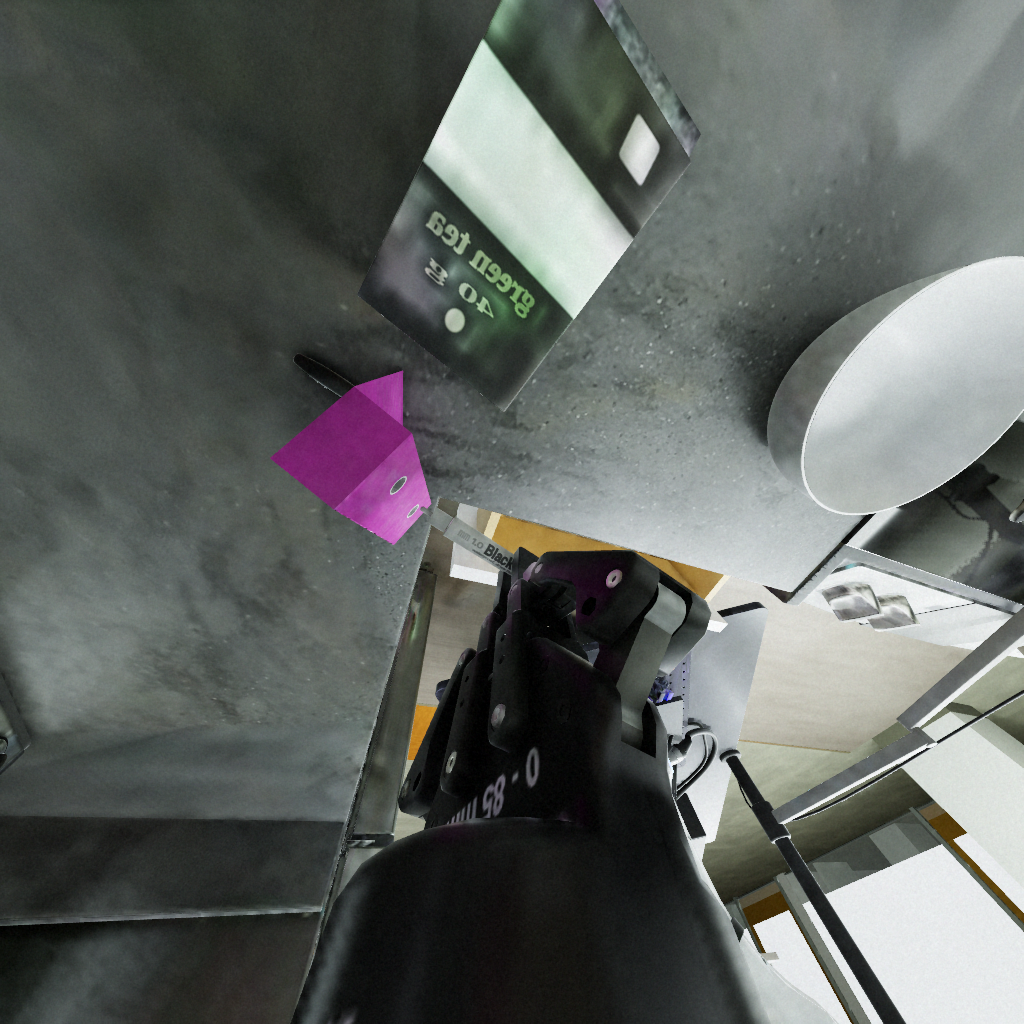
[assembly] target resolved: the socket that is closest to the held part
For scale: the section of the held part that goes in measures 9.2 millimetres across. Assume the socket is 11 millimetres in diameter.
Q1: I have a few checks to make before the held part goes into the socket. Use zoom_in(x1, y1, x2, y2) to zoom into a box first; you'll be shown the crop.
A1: zoom_in(340, 430, 490, 580)
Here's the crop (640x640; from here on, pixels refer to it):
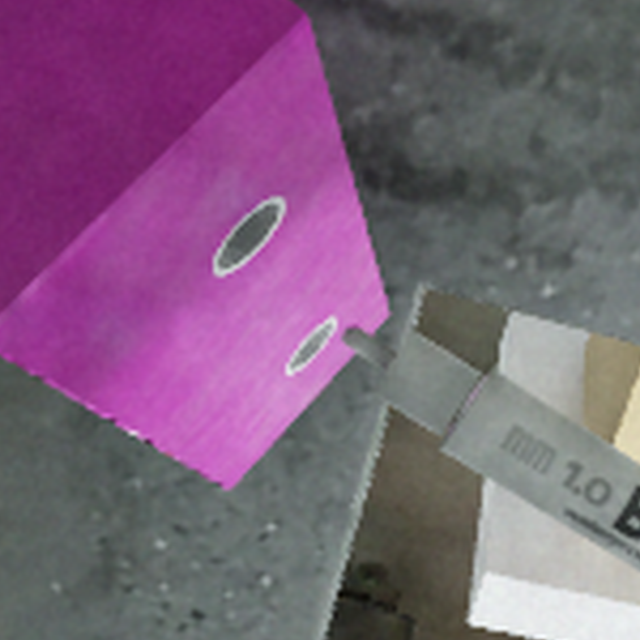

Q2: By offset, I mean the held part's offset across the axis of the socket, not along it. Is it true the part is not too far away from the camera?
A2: Yes

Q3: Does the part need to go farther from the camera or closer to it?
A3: Farther from the camera, by 8 mm.

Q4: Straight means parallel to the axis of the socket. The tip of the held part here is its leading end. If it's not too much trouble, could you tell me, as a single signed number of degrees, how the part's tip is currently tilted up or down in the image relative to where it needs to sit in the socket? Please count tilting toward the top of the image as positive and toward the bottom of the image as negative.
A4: -7°

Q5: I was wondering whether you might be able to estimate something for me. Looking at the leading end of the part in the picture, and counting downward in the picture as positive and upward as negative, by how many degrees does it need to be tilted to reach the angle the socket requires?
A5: -7°

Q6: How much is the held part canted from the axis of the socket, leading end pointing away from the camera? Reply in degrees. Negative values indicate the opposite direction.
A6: -9

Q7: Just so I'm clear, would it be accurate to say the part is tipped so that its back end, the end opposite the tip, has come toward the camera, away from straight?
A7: No

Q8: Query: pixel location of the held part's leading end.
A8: (343, 330)

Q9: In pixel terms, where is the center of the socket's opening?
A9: (249, 236)

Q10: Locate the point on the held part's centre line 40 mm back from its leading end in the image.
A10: (613, 501)

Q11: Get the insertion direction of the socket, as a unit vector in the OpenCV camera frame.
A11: [-0.78, -0.63, -0.01]

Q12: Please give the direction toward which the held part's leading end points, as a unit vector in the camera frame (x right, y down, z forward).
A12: [-0.82, -0.55, -0.19]

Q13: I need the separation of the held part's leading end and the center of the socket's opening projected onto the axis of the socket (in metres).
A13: 0.019 m

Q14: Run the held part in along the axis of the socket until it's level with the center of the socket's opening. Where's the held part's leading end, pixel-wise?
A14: (224, 234)

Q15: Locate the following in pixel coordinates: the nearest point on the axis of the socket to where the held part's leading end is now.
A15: (363, 328)
